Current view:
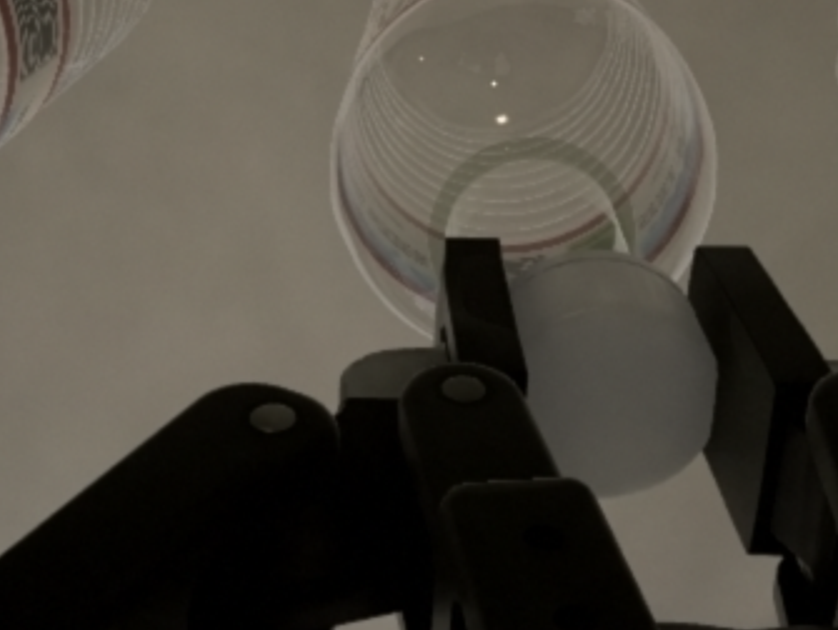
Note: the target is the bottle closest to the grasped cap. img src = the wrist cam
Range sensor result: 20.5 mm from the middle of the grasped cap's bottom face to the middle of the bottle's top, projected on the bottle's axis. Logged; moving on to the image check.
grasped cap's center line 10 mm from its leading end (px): [600, 386]
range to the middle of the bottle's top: 18.7 cm

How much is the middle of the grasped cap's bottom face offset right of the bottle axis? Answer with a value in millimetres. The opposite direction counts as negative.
4

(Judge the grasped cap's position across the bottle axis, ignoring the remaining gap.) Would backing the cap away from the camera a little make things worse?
Yes

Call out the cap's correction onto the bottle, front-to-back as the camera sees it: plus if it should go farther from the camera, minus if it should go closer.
-9 mm
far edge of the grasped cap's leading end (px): [606, 440]
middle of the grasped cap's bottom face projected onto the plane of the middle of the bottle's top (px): [572, 288]
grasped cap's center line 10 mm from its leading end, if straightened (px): [595, 383]
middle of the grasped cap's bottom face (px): [587, 348]
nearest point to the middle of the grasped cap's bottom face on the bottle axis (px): [541, 295]
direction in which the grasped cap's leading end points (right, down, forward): [0.00, -0.39, 0.92]
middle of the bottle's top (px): [531, 240]
